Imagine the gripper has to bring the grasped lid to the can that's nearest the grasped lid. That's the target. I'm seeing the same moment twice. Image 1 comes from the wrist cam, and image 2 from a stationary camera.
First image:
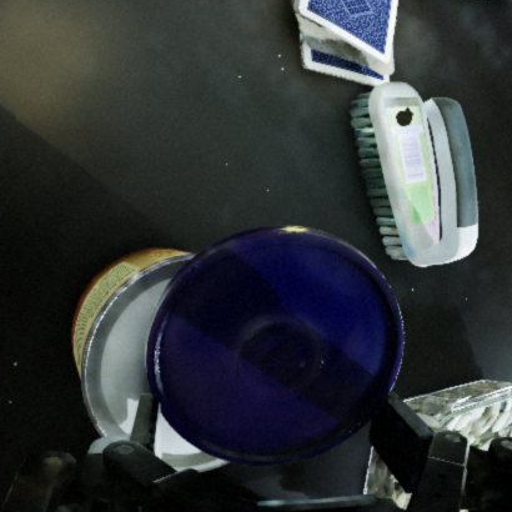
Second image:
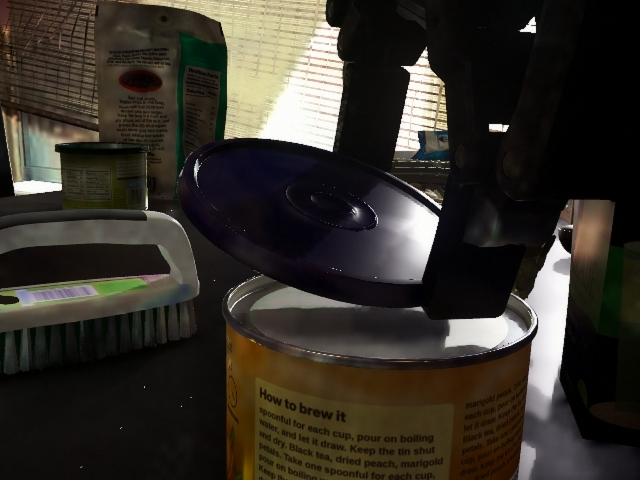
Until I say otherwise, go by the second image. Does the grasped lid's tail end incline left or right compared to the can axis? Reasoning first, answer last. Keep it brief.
Leading end at x=325, y=219
10 mm back along its center line: x=335, y=190
If it were straight, that would be at x=326, y=186
The difference has a component of 9.5 px right
At about 3.38 px/mm, that's 9.5 / 3.38 = 2.8 mm
Its tail end leans asin(2.8 / 10) = 16° that way, so its leading end points left
=> right
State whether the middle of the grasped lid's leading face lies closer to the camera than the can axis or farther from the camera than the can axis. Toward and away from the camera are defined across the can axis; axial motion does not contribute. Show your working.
The second image: leading end at x=325, y=219, can at x=377, y=300
The first image: leading end at x=277, y=355, can at x=199, y=372
Let g be the gap along the axis, d the offset away from the second image's camera, and s the offset to the right in the second image
s ≈ -16.0 mm
In the second image it looks 23.3 mm out along the axis: 0.96 g + 0.29 d + 0.01 s = 23.3
In the first image it looks 16.2 mm out along the axis: 0.46 g + 0.8 d + 0.39 s = 16.2
Solving: g = 19.3 mm, d = 16.9 mm
=> farther
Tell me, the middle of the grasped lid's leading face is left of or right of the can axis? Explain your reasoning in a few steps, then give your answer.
Leading end at x=325, y=219, can at x=377, y=300
Gap along the axis ≈ 19.4 mm
Pushed straight on, it lands at x=323, y=282
Its miss has a component of 54.5 px left
Scale that way ≈ 3.4 px/mm
Offset = 54.5 / 3.4 = 16.0 mm
=> left
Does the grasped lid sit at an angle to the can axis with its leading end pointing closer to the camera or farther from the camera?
farther
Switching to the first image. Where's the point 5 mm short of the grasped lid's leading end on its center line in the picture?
x=280, y=362
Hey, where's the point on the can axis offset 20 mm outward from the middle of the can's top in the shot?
x=220, y=390
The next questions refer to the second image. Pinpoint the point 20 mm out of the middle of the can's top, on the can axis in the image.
x=380, y=231
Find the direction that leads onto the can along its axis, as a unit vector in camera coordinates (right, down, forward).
[-0.03, 0.98, 0.21]
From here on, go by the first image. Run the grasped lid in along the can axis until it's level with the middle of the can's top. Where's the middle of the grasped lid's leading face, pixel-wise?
x=252, y=341
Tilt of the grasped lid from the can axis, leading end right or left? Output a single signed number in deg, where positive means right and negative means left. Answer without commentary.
+18
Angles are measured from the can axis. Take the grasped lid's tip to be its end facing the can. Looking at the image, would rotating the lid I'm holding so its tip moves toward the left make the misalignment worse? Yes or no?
No
